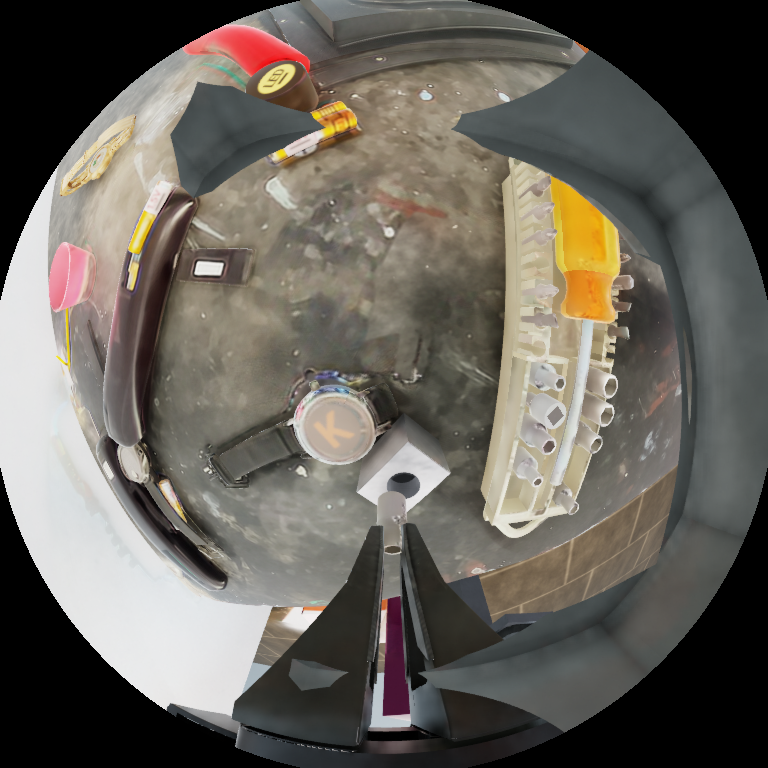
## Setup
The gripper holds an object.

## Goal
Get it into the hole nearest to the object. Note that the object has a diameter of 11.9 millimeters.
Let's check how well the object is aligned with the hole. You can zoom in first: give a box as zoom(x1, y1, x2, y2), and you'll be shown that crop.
zoom(330, 440, 470, 580)
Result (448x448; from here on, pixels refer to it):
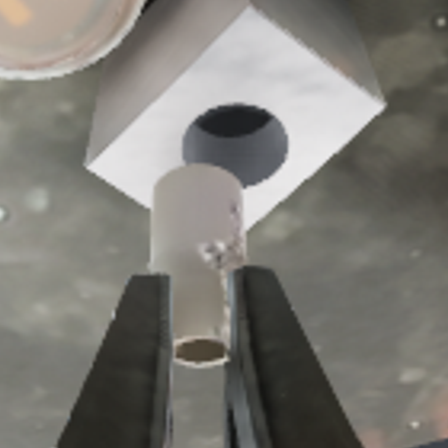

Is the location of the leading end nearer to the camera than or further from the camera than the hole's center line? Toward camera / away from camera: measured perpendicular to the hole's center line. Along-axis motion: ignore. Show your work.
Leading end at [197, 190], hole at [235, 147]
Gap along the axis ≈ 5.4 mm
Pushed straight in, it lands at [197, 167]
Its miss has a component of 17.4 px further from the camera
Scale that way ≈ 5.72 px/mm
Offset = 17.4 / 5.72 = 3.0 mm
Answer: further

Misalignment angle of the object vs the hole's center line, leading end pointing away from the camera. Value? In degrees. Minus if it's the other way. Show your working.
Leading end at [197, 190]
20 mm back along its center line: [199, 316]
If it were straight, that would be at [197, 294]
The difference has a component of 24.4 px further from the camera
At about 5.7 px/mm, that's 24.4 / 5.7 = 4.3 mm
Its back end leans asin(4.3 / 20) = 12° that way, so its leading end points nearer to the camera
Answer: -12

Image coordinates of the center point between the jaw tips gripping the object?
[198, 298]

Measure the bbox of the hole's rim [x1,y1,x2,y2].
[180, 103, 289, 189]

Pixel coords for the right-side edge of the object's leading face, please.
[242, 188]

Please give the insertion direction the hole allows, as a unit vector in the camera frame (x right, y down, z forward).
[0.02, -0.24, 0.97]

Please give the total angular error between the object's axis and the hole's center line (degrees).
12
